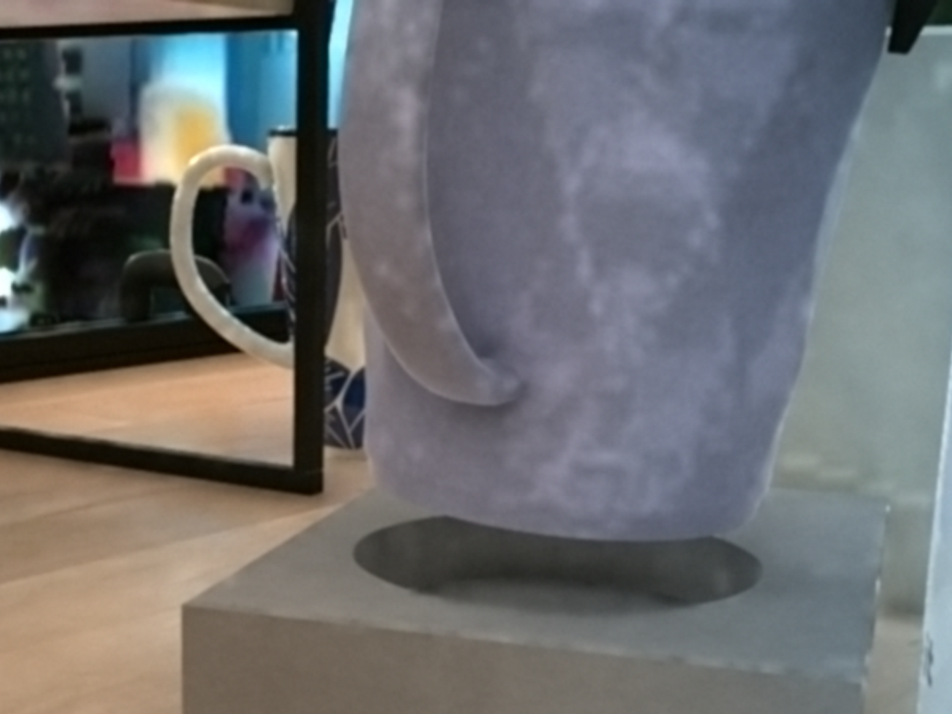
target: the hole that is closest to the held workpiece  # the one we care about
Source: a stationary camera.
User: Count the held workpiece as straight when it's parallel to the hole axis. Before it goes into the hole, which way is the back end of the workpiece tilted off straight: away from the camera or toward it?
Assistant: The back end is tilted 2° toward the camera.
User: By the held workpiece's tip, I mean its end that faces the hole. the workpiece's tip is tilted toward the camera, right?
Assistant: no
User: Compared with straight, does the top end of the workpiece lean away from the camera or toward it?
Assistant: toward
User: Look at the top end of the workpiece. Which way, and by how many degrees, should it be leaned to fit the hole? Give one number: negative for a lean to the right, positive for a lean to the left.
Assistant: +4°
